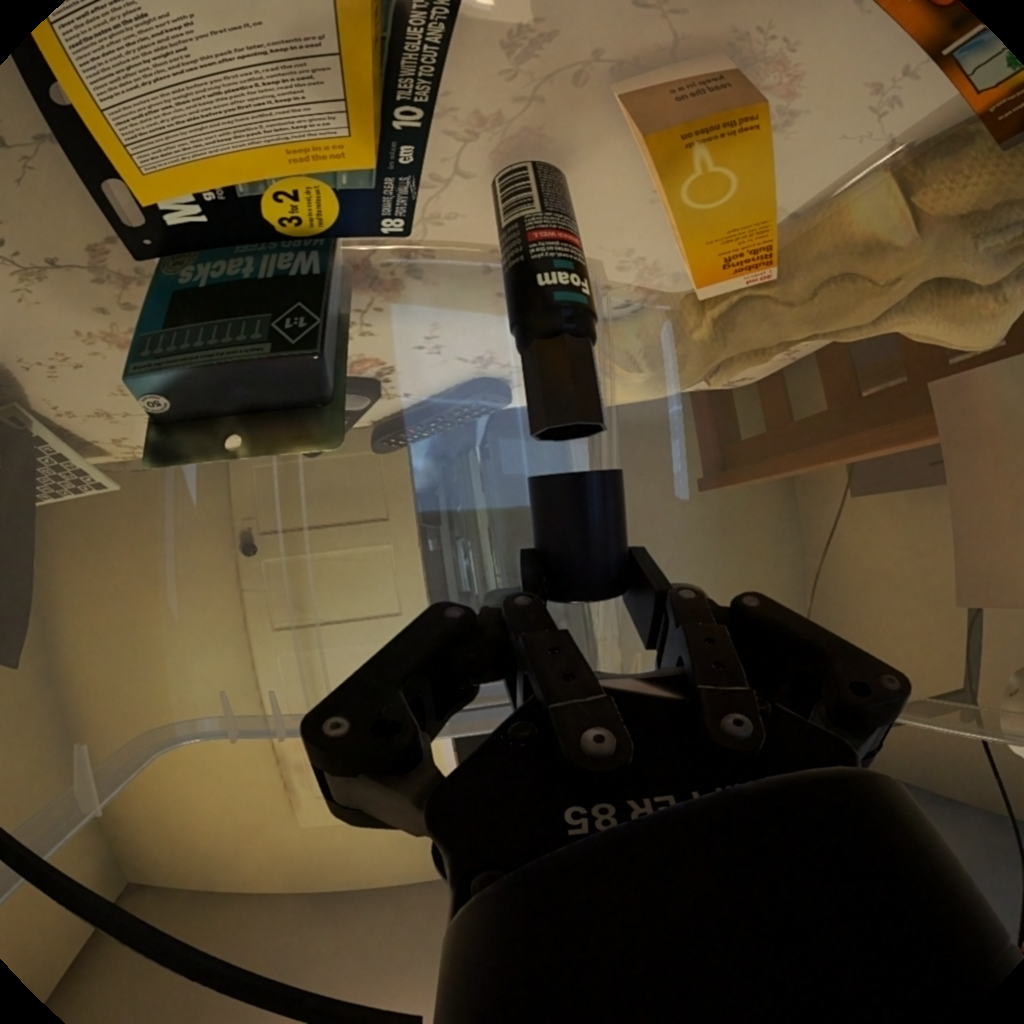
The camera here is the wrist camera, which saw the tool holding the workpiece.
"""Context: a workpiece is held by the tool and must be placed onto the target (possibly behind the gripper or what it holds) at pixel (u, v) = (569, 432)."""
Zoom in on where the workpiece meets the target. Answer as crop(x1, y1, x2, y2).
crop(410, 380, 660, 630)
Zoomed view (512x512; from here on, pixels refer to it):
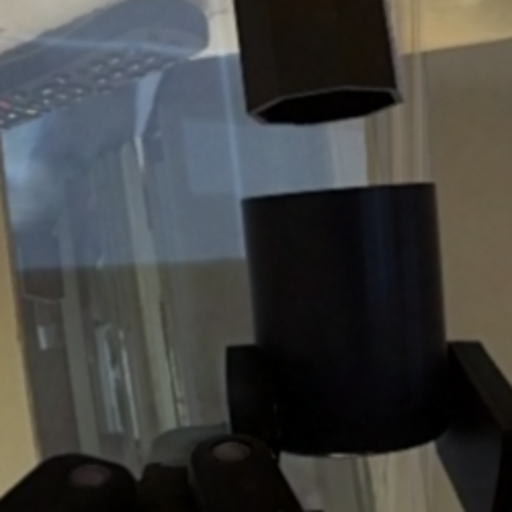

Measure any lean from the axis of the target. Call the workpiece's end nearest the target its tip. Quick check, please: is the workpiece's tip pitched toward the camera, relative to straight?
Yes

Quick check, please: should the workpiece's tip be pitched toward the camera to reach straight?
No

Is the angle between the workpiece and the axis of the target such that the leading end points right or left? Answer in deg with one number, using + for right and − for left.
2

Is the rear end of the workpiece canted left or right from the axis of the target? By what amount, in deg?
2 deg left

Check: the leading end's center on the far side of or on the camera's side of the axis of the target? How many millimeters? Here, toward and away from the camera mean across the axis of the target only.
0.9 mm to the camera's side

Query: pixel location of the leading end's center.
(337, 190)

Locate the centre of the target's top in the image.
(326, 107)

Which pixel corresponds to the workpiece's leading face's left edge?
(240, 199)

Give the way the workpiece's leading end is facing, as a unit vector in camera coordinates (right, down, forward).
[-0.09, -1.00, -0.05]

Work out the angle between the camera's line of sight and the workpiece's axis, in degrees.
89

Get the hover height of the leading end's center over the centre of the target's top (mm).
15.2

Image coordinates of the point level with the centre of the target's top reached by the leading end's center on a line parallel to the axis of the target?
(326, 106)

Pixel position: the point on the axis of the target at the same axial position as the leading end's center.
(338, 191)

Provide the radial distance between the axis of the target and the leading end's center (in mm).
0.9
